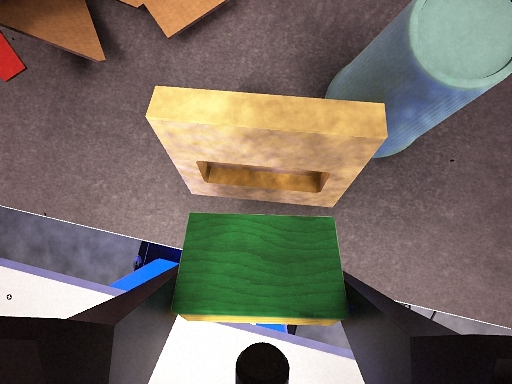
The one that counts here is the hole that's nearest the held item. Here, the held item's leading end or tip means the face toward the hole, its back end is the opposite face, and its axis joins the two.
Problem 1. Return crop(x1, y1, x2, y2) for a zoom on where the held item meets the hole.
crop(160, 90, 440, 370)
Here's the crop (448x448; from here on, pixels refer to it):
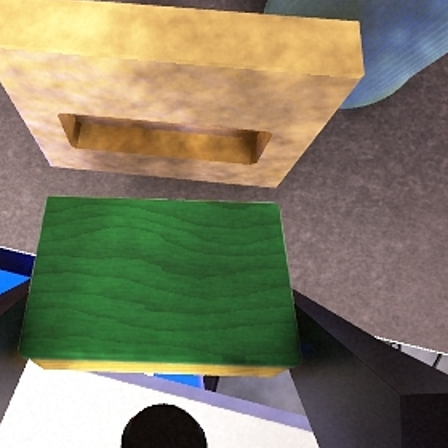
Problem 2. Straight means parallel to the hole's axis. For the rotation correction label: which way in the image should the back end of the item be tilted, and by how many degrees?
Left, 4°
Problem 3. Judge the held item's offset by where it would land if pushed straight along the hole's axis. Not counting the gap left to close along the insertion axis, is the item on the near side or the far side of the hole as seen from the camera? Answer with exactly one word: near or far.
near
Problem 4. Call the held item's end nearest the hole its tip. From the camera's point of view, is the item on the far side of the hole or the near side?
The near side
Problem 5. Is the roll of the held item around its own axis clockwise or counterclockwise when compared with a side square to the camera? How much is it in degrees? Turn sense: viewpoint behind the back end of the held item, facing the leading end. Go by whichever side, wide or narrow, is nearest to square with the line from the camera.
1° clockwise
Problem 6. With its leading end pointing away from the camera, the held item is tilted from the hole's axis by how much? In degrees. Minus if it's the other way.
10
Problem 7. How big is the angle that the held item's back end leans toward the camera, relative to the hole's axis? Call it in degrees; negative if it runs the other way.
10
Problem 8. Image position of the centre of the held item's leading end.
(161, 215)
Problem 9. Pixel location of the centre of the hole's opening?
(163, 140)
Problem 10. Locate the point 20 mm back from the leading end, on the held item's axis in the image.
(160, 274)
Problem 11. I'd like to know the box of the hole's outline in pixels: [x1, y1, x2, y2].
[56, 112, 274, 165]
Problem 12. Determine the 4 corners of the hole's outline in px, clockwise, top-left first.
(56, 112), (274, 132), (255, 165), (71, 147)
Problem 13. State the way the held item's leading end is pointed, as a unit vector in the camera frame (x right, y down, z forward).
[0.03, -0.84, 0.54]
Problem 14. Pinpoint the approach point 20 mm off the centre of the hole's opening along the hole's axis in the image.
(157, 191)
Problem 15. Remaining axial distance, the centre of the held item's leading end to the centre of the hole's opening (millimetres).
29.6 mm
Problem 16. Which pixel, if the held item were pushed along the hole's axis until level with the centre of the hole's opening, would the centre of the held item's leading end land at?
(169, 136)
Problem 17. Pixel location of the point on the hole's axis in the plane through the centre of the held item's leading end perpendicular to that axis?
(154, 218)
